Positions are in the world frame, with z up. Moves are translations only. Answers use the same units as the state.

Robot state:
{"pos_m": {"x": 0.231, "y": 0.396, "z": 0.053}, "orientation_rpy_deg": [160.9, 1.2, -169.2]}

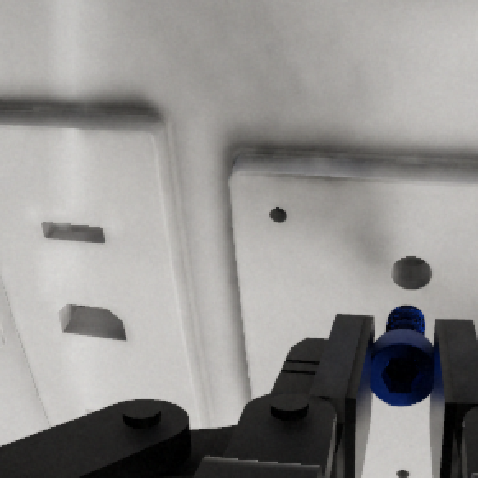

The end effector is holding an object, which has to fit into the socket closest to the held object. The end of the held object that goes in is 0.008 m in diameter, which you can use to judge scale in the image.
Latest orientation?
[160.9, 1.2, -169.2]
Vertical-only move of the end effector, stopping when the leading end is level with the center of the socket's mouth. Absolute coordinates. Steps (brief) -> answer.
Now at {"x": 0.231, "y": 0.396, "z": 0.053}
Move by {"x": 0.000, "y": 0.000, "z": -0.012}
x: 0.231 + 0.000 = 0.231
y: 0.396 + 0.000 = 0.396
z: 0.053 - 0.012 = 0.041
So: {"x": 0.231, "y": 0.396, "z": 0.041}
